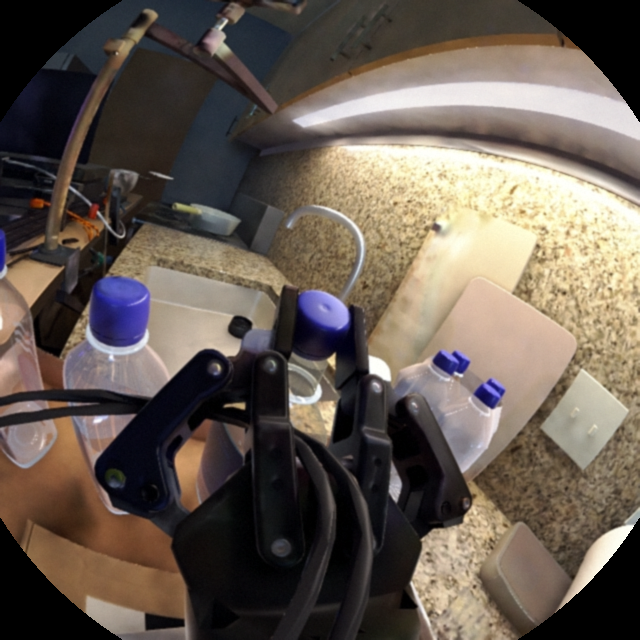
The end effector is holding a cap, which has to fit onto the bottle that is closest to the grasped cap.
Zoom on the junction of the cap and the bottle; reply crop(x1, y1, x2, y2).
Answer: crop(260, 290, 370, 400)
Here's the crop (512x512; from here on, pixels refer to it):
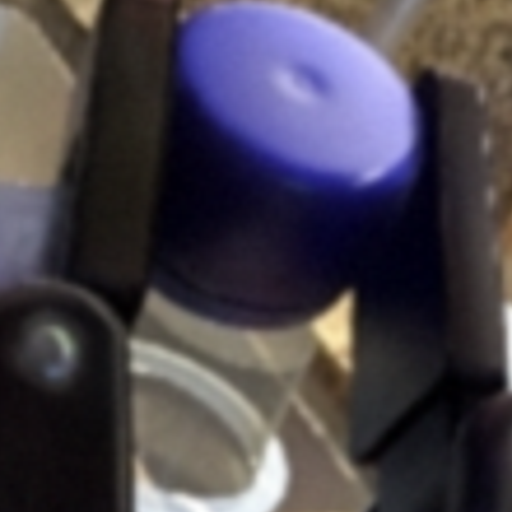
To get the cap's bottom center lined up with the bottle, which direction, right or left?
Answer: Right
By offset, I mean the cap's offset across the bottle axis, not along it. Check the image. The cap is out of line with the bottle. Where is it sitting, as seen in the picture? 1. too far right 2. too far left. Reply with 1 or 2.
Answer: 2
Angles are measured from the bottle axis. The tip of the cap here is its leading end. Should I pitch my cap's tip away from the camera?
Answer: No.
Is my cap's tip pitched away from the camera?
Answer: Yes.
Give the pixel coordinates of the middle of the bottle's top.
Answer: [223, 303]
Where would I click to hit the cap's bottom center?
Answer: [227, 227]
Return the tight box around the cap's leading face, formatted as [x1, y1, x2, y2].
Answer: [97, 131, 350, 336]
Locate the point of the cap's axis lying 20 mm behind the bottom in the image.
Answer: [296, 95]
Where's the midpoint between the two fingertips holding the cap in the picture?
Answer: [279, 76]
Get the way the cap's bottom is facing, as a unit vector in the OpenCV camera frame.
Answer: [-0.37, 0.70, 0.61]
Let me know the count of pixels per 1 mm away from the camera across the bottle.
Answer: 4.1
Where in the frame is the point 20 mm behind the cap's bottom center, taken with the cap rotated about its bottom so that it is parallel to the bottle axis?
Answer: [308, 70]
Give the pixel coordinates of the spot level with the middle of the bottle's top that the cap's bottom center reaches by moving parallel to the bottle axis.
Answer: [199, 283]
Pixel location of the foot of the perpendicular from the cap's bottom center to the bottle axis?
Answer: [253, 247]
